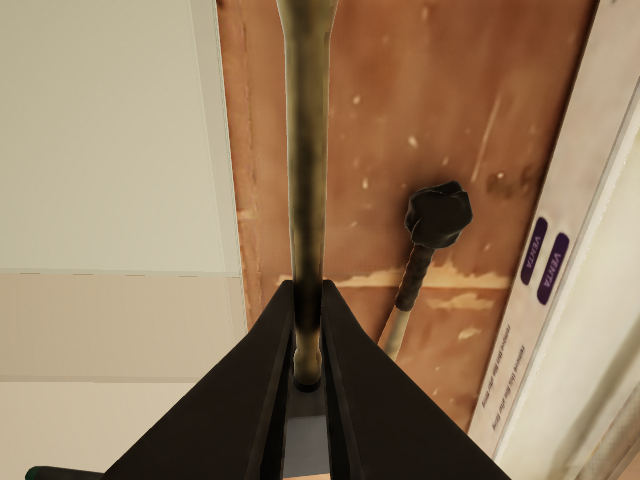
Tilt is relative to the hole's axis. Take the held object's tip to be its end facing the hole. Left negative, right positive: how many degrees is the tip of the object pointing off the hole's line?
6°
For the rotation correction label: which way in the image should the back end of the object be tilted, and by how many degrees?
Right, 6°
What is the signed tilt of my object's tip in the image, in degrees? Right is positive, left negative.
6°
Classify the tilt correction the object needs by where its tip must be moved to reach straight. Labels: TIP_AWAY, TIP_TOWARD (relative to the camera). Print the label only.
TIP_TOWARD
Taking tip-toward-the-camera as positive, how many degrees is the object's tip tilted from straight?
-4 degrees
